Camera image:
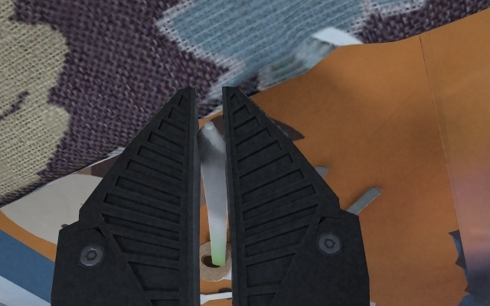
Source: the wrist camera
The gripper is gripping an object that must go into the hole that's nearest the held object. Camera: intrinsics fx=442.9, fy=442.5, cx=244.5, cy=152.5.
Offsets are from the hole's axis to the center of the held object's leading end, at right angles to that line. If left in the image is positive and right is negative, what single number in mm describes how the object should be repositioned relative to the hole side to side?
+5 mm
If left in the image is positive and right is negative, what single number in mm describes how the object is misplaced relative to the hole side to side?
-5 mm
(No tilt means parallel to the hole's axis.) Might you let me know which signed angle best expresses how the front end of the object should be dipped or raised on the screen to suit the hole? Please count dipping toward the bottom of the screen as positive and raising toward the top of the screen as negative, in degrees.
-7.9°
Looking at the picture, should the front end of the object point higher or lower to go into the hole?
higher
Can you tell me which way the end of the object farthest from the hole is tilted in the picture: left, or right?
Right
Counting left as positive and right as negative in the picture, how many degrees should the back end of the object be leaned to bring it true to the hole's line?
2.5°
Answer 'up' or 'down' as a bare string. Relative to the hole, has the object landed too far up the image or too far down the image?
down
